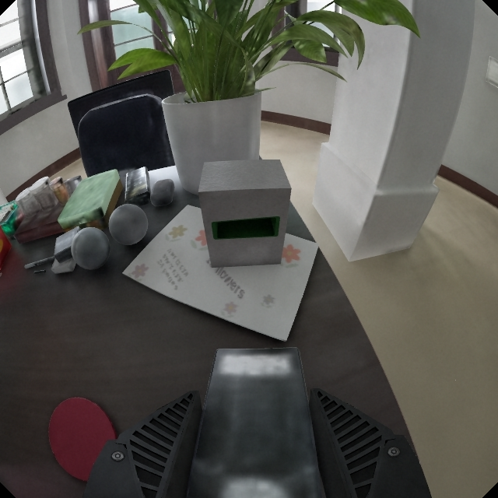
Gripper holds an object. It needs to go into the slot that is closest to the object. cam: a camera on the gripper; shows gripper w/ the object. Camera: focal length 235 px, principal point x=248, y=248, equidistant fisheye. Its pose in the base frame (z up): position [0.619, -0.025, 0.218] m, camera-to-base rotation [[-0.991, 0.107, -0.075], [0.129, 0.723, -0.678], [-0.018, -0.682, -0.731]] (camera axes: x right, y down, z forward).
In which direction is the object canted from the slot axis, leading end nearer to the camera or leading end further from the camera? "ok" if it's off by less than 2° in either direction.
further

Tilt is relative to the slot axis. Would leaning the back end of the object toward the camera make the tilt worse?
Yes

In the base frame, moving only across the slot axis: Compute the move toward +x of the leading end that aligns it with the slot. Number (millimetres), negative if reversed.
-0.2

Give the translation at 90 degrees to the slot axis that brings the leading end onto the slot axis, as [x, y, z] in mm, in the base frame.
[-0.2, 0.0, 0.0]

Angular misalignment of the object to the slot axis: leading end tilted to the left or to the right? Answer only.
right

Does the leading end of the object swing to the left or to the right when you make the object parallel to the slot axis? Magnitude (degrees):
4° left

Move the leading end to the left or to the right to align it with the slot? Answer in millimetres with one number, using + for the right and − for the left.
0.2

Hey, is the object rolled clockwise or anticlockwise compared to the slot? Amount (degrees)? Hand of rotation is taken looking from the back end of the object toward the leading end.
0°
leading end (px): x=257, y=356
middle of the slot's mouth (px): x=245, y=228
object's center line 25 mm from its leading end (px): x=256, y=386
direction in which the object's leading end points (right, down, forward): [0.04, -0.35, 0.94]
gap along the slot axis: 124.6 mm
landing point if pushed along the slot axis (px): x=245, y=228
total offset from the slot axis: 0.2 mm
